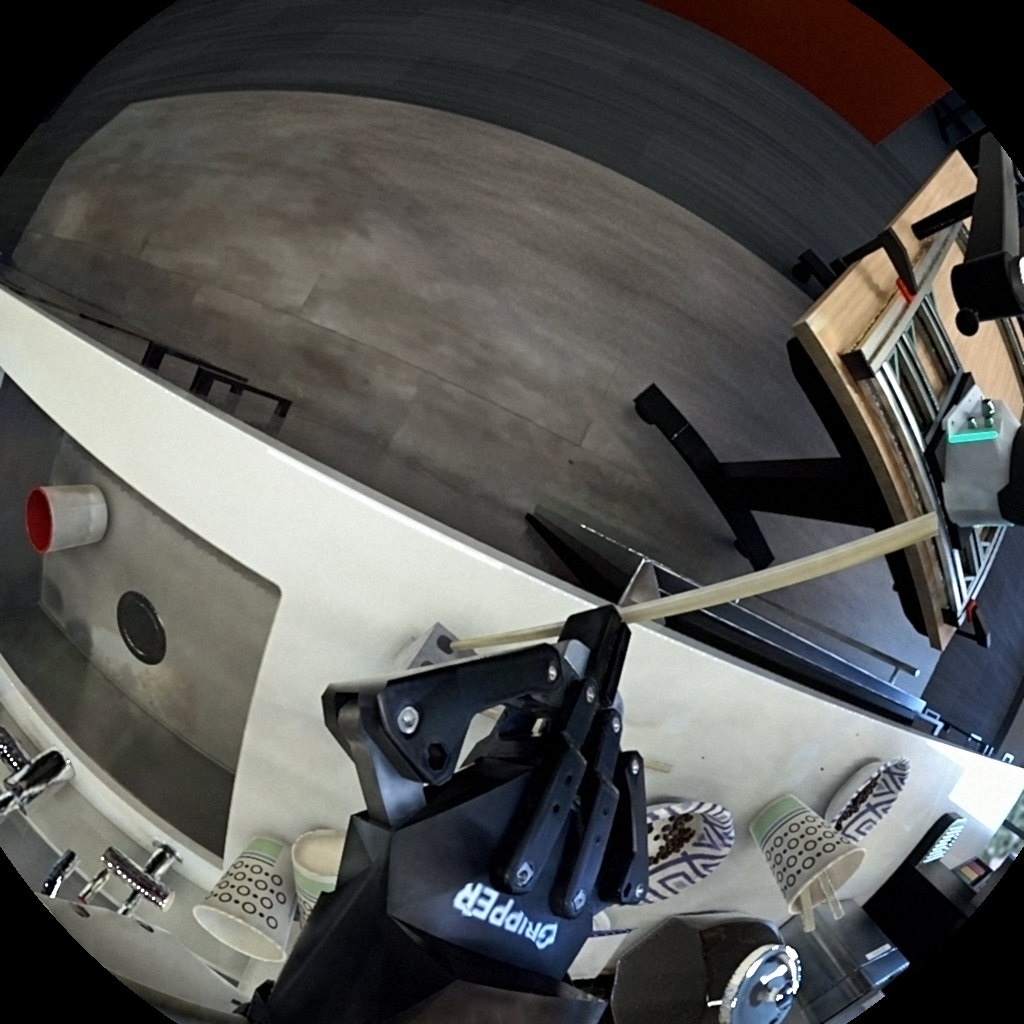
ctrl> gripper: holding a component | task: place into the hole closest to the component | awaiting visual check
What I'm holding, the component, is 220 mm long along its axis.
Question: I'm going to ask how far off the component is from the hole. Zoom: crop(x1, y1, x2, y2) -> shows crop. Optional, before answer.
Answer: crop(420, 600, 520, 700)
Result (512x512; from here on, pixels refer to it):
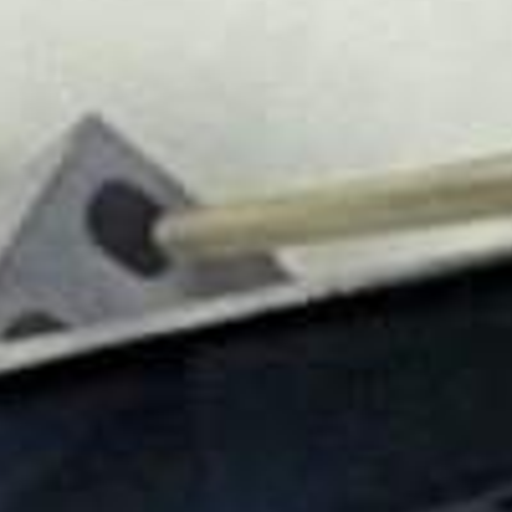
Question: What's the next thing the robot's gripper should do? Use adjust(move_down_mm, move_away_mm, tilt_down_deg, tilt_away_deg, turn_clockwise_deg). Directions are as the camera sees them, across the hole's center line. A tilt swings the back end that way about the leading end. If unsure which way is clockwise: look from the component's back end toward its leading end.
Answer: adjust(-3.3, -1.4, -18, 7, 0)
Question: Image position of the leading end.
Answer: (172, 237)
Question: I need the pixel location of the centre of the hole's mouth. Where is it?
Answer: (133, 227)
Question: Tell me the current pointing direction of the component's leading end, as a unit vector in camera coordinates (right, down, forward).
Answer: [-0.72, 0.31, 0.62]
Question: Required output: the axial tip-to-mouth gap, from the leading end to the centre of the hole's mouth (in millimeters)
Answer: 2 mm
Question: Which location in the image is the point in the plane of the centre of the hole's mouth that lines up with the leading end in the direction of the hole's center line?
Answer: (160, 246)
